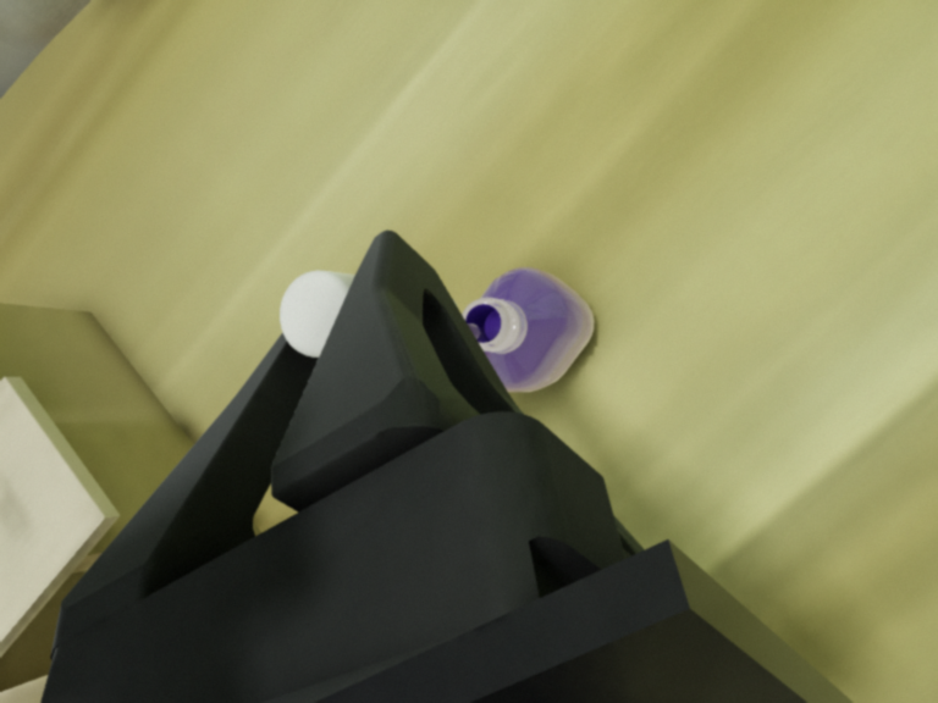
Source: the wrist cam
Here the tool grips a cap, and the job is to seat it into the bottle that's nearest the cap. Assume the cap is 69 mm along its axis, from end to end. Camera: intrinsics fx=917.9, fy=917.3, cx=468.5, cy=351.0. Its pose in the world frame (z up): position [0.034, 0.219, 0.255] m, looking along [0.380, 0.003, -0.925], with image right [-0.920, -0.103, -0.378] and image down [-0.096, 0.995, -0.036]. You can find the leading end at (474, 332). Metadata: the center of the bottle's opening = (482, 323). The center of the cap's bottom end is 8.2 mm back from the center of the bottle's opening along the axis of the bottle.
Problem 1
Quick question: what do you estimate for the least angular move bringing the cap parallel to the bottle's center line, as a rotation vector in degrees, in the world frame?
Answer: [1, 0, 0]
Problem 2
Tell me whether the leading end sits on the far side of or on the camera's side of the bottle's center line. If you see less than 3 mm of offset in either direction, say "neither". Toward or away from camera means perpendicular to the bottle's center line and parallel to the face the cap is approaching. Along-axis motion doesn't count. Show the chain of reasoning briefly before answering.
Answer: Leading end at (474, 332), bottle at (482, 323)
Gap along the axis ≈ 8.2 mm
Pushed straight in, it lands at (487, 334)
Its miss has a component of 6.2 px towards the camera
Scale that way ≈ 3.91 px/mm
Offset = 6.2 / 3.91 = 1.6 mm
Final answer: neither
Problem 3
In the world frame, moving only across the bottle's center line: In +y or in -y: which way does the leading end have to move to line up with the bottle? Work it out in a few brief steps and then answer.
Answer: Move down in the image ≈ -2.5 mm, along [0.06, 1.00, 0.00]
Move away from the camera ≈ 1.6 mm, along [1.00, -0.06, 0.00]
y: -2.5 × 1.0 + 1.6 × -0.06 = -2.6 mm
Final answer: -y
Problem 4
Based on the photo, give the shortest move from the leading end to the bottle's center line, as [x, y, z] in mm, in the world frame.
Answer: [1.4, -2.6, 0.0]
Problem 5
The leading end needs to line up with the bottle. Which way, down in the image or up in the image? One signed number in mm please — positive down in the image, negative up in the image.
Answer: -2.5
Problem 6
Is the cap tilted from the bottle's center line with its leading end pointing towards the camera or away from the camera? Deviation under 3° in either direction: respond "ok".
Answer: ok
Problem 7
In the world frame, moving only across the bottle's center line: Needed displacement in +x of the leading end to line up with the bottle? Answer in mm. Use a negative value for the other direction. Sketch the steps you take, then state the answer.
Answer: Move down in the image ≈ -2.5 mm, along [0.06, 1.00, 0.00]
Move away from the camera ≈ 1.6 mm, along [1.00, -0.06, 0.00]
x: -2.5 × 0.06 + 1.6 × 1.0 = 1.5 mm
Final answer: 1.5
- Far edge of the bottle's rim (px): (465, 320)
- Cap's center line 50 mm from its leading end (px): (369, 320)
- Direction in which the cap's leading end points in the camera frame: [0.38, 0.03, 0.92]
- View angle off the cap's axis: 22°
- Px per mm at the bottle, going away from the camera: 3.9
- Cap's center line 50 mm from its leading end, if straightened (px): (370, 317)
